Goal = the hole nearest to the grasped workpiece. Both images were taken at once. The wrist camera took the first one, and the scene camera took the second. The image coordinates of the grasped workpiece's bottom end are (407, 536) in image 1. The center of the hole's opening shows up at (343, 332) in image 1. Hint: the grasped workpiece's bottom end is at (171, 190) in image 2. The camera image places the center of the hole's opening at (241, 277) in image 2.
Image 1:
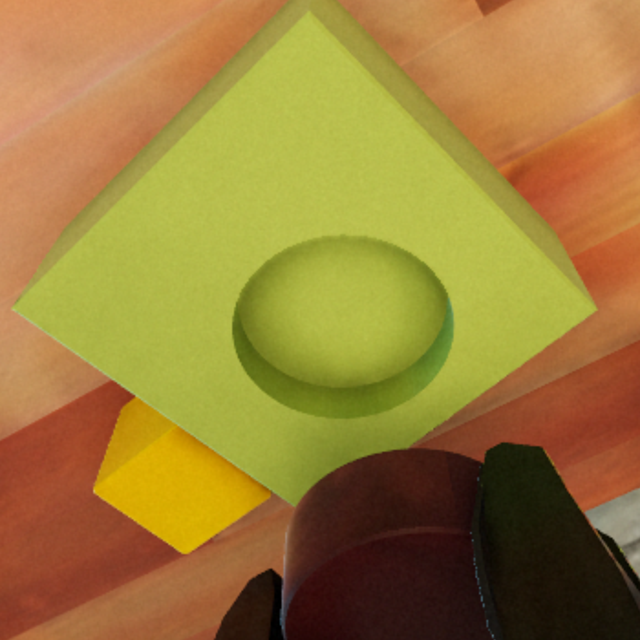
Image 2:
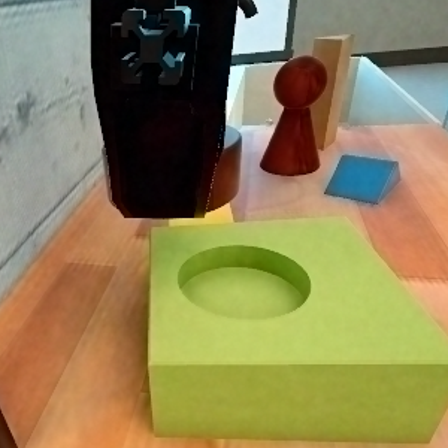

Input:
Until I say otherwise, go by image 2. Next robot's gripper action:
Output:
Shift the grasped workpiece 22.4 mm right and 4.3 mm towards the camera. Then slide it straight in.
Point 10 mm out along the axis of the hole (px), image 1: (344, 365)
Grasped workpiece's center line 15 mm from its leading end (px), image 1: (416, 616)
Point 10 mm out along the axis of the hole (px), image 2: (243, 252)
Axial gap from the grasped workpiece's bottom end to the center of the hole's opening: 30.2 mm
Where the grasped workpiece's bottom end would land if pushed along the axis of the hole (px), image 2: (174, 269)
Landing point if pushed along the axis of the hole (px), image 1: (394, 415)
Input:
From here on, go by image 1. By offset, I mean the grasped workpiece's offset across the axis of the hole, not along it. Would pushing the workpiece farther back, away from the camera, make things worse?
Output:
Yes
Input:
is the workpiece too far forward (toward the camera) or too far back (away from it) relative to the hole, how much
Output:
too far back, 21.1 mm
